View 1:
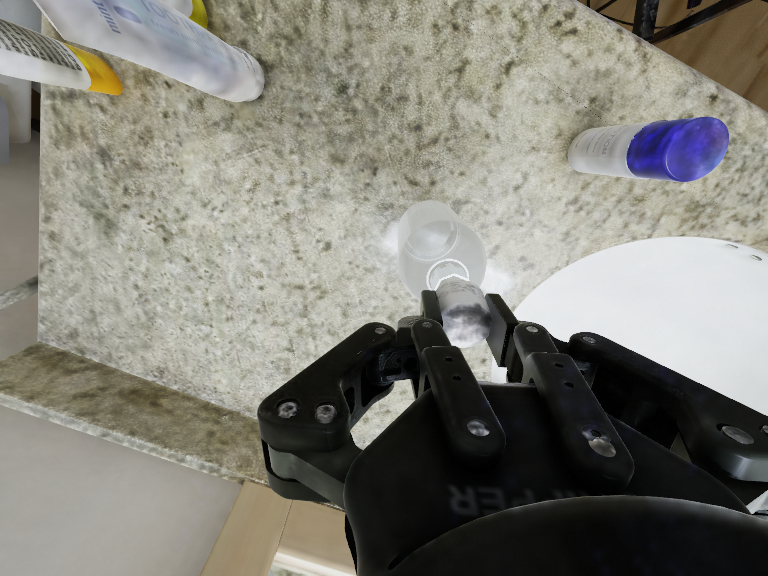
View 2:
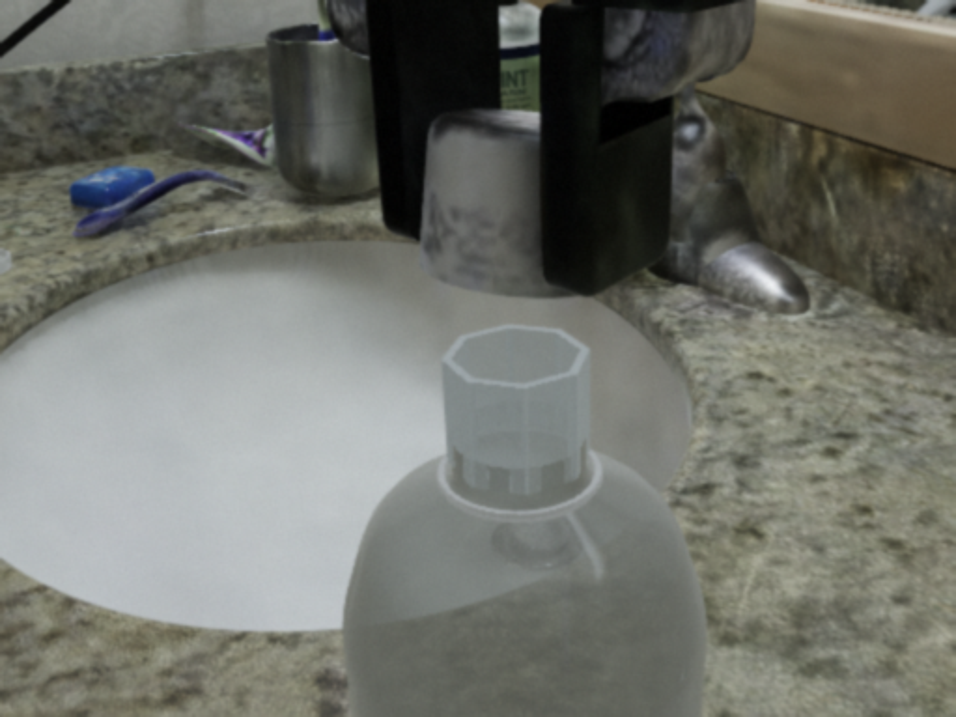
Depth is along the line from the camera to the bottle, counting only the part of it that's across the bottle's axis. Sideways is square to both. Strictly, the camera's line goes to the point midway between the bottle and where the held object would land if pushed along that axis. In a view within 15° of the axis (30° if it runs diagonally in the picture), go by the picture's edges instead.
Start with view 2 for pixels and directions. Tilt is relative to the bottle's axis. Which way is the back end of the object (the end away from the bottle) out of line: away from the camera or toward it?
Away from the camera

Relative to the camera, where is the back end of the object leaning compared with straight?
Away from the camera

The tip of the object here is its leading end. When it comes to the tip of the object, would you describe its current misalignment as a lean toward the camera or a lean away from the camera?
Toward

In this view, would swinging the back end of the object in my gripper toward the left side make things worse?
No
